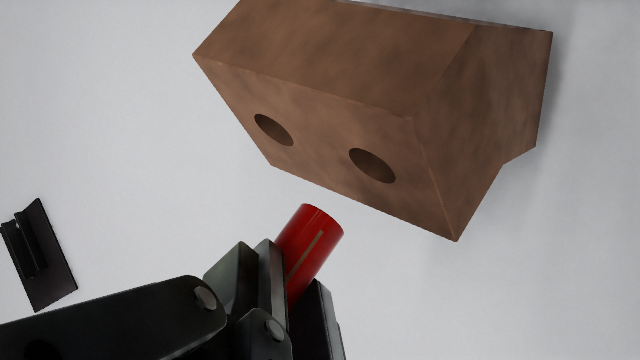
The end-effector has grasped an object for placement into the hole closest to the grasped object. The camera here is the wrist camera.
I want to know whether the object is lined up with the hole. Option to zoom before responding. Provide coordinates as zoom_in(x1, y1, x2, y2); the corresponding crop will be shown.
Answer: zoom_in(270, 120, 450, 300)
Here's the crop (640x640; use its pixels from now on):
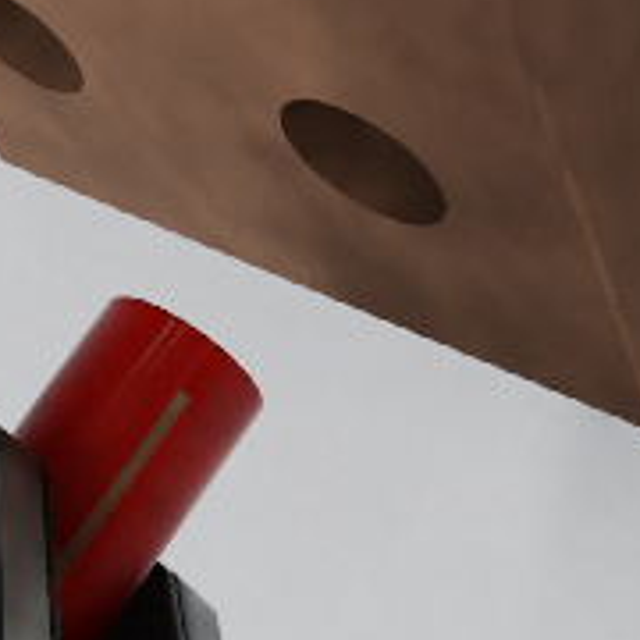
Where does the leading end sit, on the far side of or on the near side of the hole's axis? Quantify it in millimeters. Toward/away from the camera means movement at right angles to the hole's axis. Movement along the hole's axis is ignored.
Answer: Far side, 1.9 mm
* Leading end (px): (187, 352)
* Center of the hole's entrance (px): (362, 163)
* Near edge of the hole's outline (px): (385, 131)
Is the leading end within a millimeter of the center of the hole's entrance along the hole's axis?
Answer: No
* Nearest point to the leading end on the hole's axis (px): (220, 368)
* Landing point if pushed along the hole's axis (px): (328, 150)
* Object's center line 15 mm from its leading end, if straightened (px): (83, 501)
